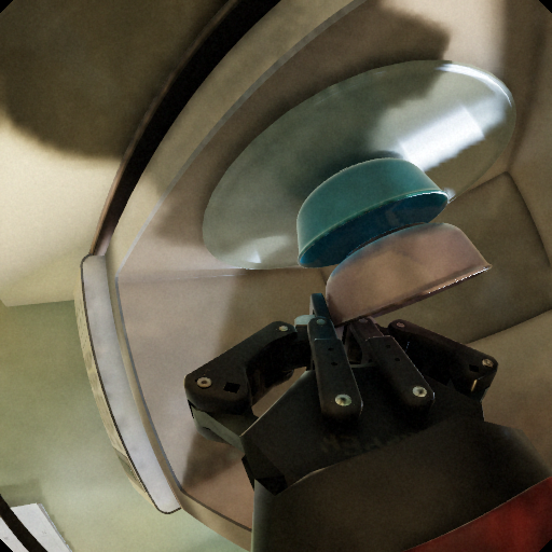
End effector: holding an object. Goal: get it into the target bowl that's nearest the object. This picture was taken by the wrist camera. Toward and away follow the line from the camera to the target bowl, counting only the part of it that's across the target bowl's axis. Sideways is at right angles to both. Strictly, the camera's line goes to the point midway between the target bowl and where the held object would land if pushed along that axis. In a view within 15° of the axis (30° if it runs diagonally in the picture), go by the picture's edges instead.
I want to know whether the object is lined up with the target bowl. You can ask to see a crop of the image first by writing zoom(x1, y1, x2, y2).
zoom(190, 110, 500, 420)
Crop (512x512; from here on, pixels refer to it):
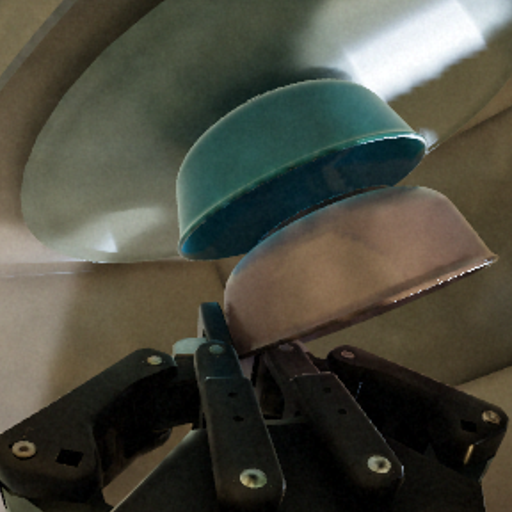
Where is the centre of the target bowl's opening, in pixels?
[306, 207]
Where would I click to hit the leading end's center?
[327, 224]
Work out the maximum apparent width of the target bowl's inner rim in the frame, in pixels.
263
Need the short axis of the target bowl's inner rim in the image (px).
64
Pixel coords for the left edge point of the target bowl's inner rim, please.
[192, 259]
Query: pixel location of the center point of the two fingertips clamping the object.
[222, 323]
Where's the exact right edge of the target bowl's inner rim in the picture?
[422, 154]
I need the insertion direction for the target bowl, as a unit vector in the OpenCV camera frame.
[-0.32, -0.92, 0.22]
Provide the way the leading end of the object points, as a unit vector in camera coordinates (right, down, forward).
[-0.27, -0.92, 0.28]
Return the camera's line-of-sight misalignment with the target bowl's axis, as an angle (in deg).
77
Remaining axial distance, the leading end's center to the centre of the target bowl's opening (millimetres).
10.9 mm
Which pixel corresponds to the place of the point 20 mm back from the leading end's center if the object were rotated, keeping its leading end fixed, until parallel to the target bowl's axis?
[346, 269]
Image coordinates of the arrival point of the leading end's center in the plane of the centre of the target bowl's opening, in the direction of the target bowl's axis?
[316, 200]
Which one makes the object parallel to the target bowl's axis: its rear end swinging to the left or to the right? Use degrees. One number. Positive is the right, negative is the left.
1
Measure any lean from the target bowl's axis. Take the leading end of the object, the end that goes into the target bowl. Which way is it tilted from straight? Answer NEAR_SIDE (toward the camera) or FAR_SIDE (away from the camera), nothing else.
FAR_SIDE
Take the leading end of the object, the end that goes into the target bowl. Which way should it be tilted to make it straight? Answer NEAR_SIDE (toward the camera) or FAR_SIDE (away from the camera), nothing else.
NEAR_SIDE
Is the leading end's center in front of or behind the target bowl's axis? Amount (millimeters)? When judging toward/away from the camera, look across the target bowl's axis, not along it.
Hard to tell from this view: somewhere between 12.0 mm in front and 3.0 mm behind. I'd look again from closer, or from another side.
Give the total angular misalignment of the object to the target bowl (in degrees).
5
